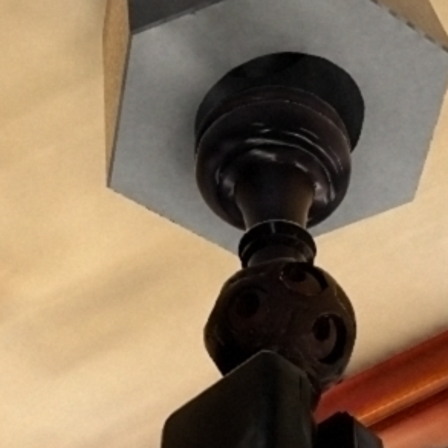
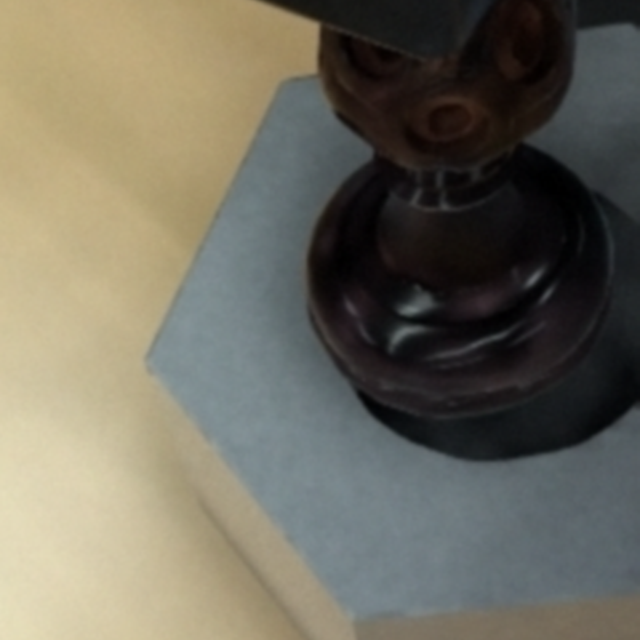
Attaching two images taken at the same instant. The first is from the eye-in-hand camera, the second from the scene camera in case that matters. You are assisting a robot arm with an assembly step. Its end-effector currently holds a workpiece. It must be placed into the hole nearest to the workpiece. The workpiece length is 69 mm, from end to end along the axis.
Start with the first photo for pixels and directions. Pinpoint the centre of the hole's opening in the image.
(280, 123)

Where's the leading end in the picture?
(272, 144)

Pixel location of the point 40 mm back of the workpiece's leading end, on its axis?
(278, 316)

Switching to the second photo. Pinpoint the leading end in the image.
(457, 297)

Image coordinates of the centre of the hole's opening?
(495, 311)

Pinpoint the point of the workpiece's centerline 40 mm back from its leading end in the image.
(436, 61)

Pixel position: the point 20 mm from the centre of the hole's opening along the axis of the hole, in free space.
(495, 228)

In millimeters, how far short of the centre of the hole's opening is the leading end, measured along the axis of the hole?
1.9 mm

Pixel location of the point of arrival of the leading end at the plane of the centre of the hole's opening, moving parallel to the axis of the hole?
(457, 304)

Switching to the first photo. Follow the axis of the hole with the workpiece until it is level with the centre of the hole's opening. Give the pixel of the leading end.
(270, 138)

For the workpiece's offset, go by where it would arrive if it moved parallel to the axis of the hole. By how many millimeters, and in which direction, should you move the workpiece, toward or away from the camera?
2.7 mm toward the camera

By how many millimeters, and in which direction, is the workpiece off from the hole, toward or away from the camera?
2.7 mm away from the camera

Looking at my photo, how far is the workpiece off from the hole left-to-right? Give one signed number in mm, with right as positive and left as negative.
-2.5 mm

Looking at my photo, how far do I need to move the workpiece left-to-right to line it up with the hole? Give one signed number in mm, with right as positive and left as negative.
+2.5 mm

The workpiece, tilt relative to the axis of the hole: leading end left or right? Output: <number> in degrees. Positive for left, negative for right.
-7

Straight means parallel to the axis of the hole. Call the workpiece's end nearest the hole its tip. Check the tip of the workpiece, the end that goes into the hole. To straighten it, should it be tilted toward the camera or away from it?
Toward the camera

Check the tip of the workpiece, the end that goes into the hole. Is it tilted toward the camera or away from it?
Away from it

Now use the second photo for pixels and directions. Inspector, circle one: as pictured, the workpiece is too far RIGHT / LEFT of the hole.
Left

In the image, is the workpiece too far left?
Yes
